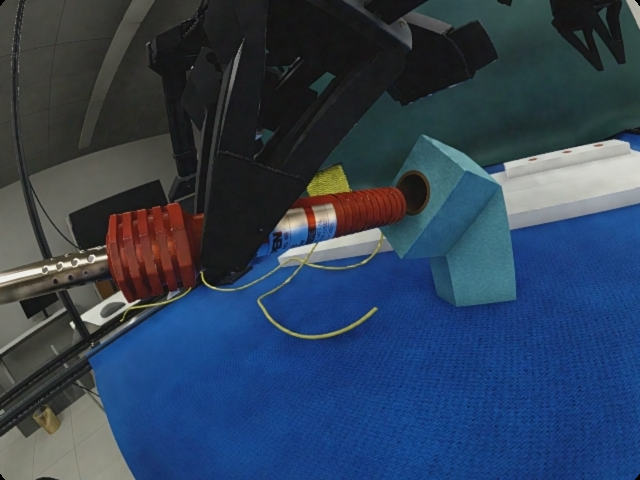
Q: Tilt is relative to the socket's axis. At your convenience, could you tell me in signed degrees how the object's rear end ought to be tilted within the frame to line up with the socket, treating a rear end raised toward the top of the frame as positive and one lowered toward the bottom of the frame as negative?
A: +10.7°

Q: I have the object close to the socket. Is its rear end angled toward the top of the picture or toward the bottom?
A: Bottom

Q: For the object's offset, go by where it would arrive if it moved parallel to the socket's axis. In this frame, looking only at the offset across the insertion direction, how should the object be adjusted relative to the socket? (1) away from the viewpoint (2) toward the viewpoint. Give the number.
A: 2

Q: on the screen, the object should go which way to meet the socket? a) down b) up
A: b

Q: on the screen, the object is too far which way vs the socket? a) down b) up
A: a

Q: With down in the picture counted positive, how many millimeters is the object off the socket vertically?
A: 7.0 mm
